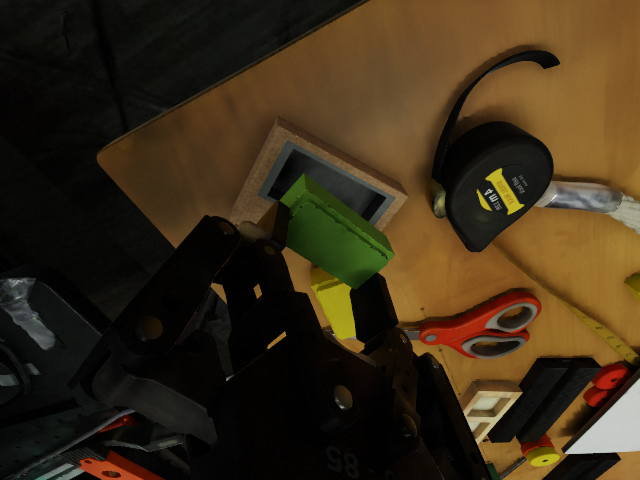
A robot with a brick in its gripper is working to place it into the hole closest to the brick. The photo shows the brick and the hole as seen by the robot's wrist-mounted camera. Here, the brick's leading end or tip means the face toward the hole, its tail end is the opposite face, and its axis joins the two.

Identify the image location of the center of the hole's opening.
x=327, y=196
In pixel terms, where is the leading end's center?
x=329, y=225
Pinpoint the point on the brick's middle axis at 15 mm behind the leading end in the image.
x=331, y=240
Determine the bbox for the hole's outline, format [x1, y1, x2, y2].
[266, 148, 386, 237]
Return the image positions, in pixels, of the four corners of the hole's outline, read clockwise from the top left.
x=292, y=148, x=386, y=197, x=357, y=237, x=266, y=195
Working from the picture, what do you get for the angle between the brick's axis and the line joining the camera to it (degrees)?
32
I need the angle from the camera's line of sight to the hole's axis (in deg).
28
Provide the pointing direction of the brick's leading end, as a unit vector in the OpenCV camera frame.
[-0.08, -0.55, 0.83]
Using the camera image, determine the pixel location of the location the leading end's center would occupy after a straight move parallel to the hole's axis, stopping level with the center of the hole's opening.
x=325, y=206
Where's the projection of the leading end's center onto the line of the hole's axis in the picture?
x=331, y=215
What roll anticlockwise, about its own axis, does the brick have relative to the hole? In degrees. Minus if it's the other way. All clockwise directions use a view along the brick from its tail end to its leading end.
-11
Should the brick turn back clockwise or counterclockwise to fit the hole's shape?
counterclockwise
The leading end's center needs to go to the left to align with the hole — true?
no
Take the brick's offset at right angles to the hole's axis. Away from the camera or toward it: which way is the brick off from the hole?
away
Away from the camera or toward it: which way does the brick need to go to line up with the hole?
toward
